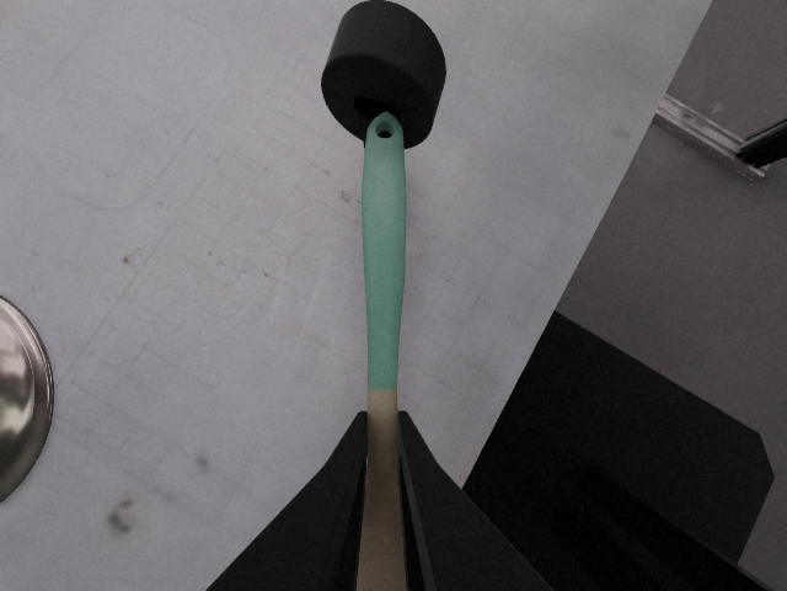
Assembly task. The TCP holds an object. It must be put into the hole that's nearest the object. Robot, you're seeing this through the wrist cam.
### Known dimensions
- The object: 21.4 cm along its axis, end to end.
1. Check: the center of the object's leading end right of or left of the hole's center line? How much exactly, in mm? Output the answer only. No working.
3.8 mm right
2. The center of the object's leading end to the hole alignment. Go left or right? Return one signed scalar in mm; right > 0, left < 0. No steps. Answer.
-3.8
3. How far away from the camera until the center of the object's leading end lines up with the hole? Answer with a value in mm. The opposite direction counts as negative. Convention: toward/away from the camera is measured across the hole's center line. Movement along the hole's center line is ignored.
1.6
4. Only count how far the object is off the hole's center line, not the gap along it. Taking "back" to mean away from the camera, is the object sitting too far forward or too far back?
too far forward
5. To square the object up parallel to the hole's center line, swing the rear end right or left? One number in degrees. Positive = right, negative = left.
-15
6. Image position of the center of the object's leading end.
x=385, y=116
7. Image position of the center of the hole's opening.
x=377, y=111
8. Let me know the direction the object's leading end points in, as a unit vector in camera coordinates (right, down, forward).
[0.00, -1.00, 0.08]
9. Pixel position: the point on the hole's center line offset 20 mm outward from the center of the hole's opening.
x=363, y=156
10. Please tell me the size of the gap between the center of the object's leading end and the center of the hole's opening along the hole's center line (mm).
1.4
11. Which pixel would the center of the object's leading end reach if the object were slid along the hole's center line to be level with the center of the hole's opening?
x=386, y=113
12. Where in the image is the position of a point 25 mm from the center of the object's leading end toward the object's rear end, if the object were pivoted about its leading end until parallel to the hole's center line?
x=368, y=172
